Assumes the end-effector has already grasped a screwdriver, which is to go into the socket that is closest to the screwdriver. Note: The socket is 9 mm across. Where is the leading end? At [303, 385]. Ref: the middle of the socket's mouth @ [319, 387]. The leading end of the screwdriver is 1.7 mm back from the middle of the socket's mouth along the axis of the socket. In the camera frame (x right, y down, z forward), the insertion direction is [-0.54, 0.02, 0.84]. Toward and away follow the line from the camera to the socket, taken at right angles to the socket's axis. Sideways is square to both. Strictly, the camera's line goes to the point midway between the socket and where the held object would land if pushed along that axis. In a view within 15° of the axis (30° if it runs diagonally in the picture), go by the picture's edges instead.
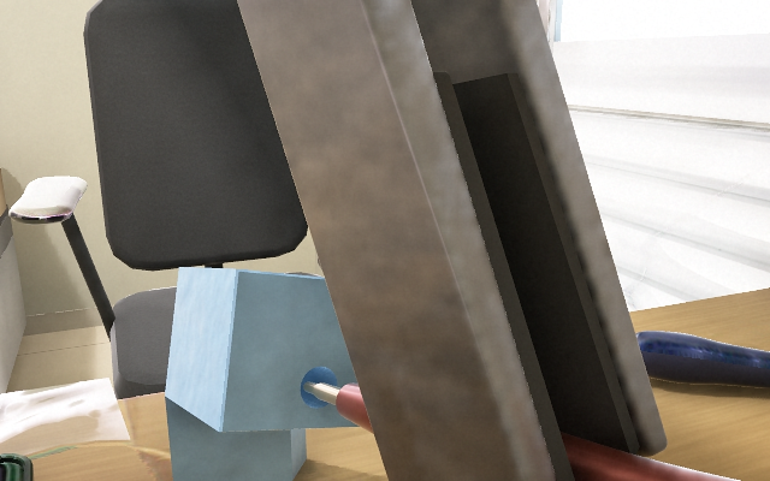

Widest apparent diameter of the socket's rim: 42 px
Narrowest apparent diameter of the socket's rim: 36 px
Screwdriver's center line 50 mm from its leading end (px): [456, 434]
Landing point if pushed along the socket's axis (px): [300, 384]
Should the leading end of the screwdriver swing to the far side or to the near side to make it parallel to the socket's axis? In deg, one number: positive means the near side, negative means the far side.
-1.1
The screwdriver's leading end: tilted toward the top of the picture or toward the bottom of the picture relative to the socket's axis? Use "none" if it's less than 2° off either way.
none
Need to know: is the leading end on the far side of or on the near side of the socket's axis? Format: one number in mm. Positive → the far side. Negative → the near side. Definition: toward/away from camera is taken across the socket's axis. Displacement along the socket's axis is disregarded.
-5
